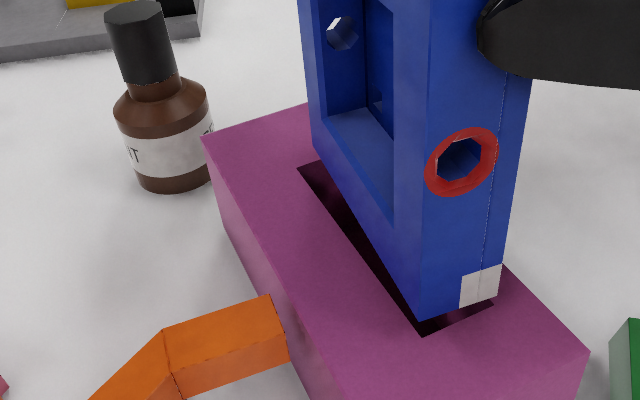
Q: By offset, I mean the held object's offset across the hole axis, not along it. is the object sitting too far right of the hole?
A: yes
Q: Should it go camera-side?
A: No.
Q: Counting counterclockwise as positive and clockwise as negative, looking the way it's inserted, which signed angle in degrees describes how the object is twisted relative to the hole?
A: -5.7°
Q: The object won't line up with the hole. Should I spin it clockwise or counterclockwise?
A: Spin it 5.7° counterclockwise.
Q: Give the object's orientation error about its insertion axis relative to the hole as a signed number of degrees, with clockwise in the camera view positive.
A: 5.7°
